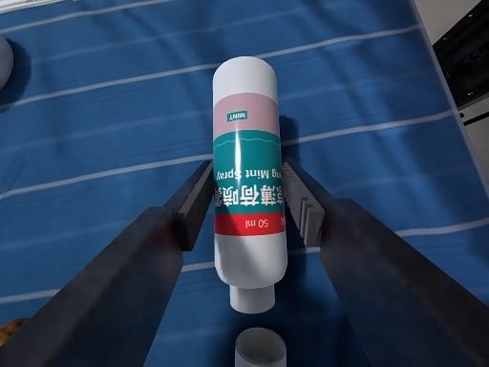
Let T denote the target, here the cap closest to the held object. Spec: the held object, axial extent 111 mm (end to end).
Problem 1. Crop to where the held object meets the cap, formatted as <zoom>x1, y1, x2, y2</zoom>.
<zoom>110, 97, 380, 367</zoom>
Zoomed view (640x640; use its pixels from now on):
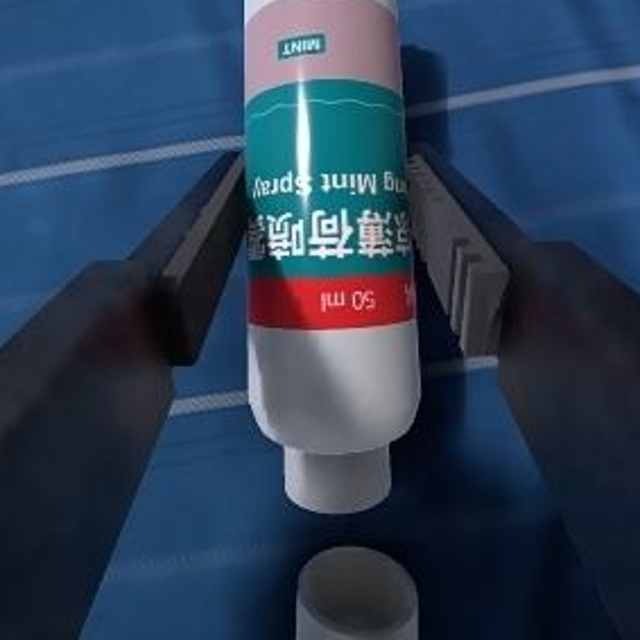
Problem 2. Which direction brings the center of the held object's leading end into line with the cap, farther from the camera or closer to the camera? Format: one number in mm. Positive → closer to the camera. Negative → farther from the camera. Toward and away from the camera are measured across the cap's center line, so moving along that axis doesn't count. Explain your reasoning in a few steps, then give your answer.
Leading end at [337, 481], cap at [356, 585]
Gap along the axis ≈ 23.9 mm
Pushed straight in, it lands at [334, 621]
Its miss has a component of 37.5 px closer to the camera
Scale that way ≈ 4.04 px/mm
Offset = 37.5 / 4.04 = 9.3 mm
Answer: -9.3
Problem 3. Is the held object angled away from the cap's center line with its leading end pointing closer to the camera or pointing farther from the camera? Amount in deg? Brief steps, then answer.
If it were straight, the held object would be seen about 65° from end-on
It's seen about 64° from end-on
Its back end leans 65 - 64 = 1° closer to the camera, so its leading end points farther from the camera
Answer: farther, 1°
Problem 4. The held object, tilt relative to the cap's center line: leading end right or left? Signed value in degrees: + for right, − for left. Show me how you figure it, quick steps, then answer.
Leading end at [337, 481]
50 mm back along its center line: [328, 226]
If it were straight, that would be at [343, 226]
The difference has a component of 14.9 px left
At about 4.72 px/mm, that's 14.9 / 4.72 = 3.2 mm
Its back end leans asin(3.2 / 50) = 4° that way, so its leading end points right
Answer: 4
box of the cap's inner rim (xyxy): [304, 550, 410, 630]
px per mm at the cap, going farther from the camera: 3.6
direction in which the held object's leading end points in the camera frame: [0.03, 0.99, -0.13]
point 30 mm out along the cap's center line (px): [359, 431]
